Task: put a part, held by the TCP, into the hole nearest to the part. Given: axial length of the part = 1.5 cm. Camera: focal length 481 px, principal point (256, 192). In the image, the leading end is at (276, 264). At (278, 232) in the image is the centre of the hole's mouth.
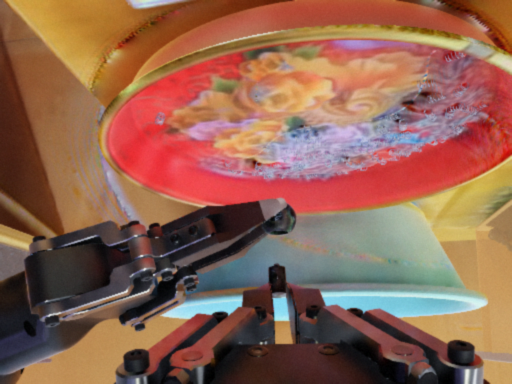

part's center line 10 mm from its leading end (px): (277, 284)
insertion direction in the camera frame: [-0.02, -0.95, 0.31]
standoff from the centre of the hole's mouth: 16 mm
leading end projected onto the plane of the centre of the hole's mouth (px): (275, 232)
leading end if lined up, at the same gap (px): (280, 264)
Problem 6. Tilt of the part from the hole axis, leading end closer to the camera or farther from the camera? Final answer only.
farther
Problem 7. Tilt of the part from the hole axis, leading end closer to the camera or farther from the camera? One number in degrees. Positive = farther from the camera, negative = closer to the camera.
11
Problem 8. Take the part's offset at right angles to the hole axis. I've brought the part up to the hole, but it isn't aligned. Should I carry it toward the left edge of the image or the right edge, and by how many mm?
The right edge, 2 mm
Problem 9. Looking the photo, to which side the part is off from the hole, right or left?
Left
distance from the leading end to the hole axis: 2 mm
